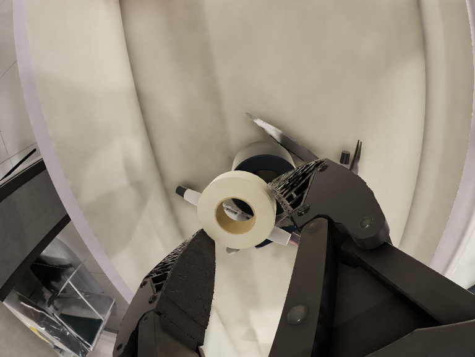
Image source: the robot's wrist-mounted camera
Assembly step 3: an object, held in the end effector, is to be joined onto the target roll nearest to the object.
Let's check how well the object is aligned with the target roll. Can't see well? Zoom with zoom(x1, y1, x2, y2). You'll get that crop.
zoom(160, 90, 340, 270)
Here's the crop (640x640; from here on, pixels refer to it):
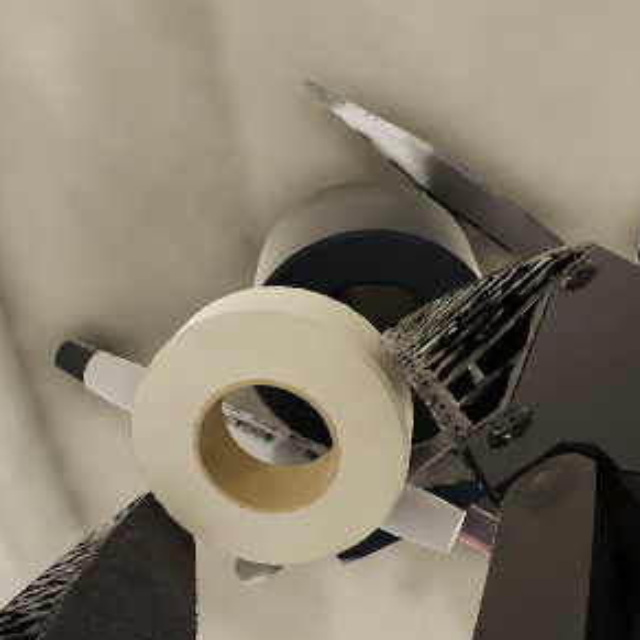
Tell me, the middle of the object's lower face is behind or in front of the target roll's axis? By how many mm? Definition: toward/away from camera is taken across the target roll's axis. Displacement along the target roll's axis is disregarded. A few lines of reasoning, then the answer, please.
Leading end at (282, 410), target roll at (372, 353)
Gap along the axis ≈ 23.5 mm
Pushed straight on, it lands at (289, 348)
Its miss has a component of 3.3 px toward the viewer
Scale that way ≈ 4.18 px/mm
Offset = 3.3 / 4.18 = 0.8 mm
=> in front, 0.8 mm
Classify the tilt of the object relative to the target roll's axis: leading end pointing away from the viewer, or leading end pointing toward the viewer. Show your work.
Leading end at (282, 410)
10 mm back along its center line: (272, 433)
If it were straight, that would be at (279, 442)
The difference has a component of 8.0 px toward the viewer
At about 4.71 px/mm, that's 8.0 / 4.71 = 1.7 mm
Its tail end leans asin(1.7 / 10) = 10° that way, so its leading end points away from the viewer
=> away
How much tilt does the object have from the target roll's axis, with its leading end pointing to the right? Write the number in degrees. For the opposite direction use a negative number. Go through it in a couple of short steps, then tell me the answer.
Leading end at (282, 410)
10 mm back along its center line: (272, 433)
If it were straight, that would be at (279, 442)
The difference has a component of 6.9 px to the left
At about 5.79 px/mm, that's 6.9 / 5.79 = 1.2 mm
Its tail end leans asin(1.2 / 10) = 7° that way, so its leading end points to the right
=> 7
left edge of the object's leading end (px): (159, 400)
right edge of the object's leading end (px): (413, 419)
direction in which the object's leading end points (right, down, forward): [0.19, -0.28, 0.94]
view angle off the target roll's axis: 29 degrees
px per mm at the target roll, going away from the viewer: 4.2
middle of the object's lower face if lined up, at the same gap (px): (376, 416)
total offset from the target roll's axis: 17.2 mm
